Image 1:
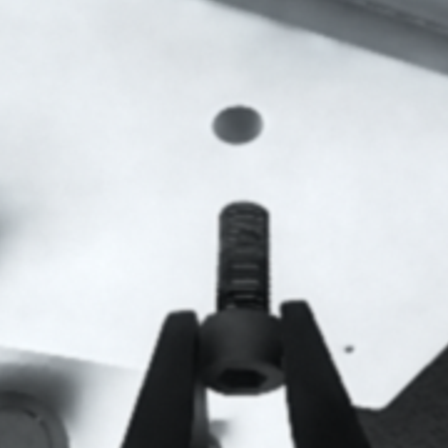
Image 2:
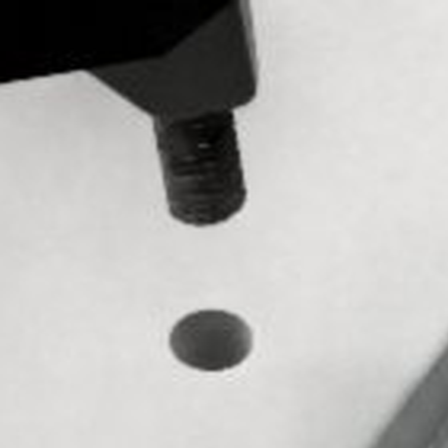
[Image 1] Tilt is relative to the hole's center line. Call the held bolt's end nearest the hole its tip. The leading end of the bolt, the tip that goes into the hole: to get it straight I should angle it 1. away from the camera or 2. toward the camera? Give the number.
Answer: 1
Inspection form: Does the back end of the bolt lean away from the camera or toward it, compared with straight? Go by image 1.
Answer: The back end leans 7° away from the camera.
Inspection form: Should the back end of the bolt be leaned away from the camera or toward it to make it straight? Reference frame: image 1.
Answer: The back end should be leaned 7° toward the camera.
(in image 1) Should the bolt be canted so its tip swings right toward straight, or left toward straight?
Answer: Left
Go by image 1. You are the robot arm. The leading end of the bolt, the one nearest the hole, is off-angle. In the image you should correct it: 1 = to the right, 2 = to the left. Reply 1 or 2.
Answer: 2
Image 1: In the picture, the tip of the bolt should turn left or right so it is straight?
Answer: left
